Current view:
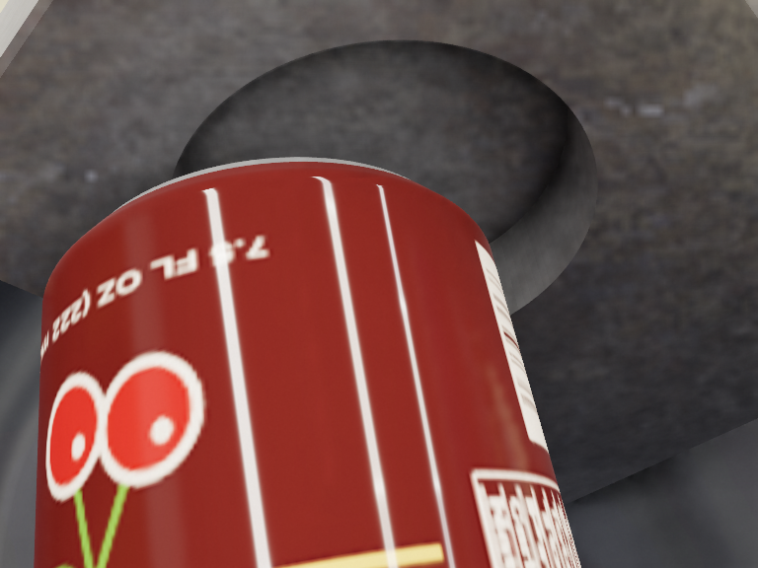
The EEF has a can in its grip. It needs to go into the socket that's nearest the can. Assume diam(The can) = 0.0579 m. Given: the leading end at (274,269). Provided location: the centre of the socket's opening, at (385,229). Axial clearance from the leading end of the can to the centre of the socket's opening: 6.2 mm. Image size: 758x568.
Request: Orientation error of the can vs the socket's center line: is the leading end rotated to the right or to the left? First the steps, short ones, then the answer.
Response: Leading end at (274,269)
30 mm back along its center line: (302,486)
If it were straight, that would be at (272,468)
The difference has a component of 25.0 px to the right
At about 8.74 px/mm, that's 25.0 / 8.74 = 2.9 mm
Its back end leans asin(2.9 / 30) = 6° that way, so its leading end points to the left
Answer: Left
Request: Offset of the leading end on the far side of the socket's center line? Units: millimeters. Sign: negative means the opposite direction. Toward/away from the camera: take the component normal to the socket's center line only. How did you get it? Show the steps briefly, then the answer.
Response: Leading end at (274,269), socket at (385,229)
Gap along the axis ≈ 6.2 mm
Pushed straight in, it lands at (274,237)
Its miss has a component of 1.4 px further from the camera
Scale that way ≈ 4.94 px/mm
Offset = 1.4 / 4.94 = 0.3 mm
Answer: 0.3
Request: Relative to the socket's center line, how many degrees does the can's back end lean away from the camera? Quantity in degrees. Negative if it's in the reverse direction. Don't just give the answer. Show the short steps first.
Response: If it were straight, the can would be seen about 48° from end-on
It's seen about 60° from end-on
Its back end leans 60 - 48 = 12° further from the camera, so its leading end points nearer to the camera
Answer: 12
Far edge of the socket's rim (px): (383,353)
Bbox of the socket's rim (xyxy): [167, 40, 597, 353]
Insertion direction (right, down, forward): [-0.08, -0.75, 0.65]
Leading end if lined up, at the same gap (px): (389,261)
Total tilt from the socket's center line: 14°
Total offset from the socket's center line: 15.8 mm
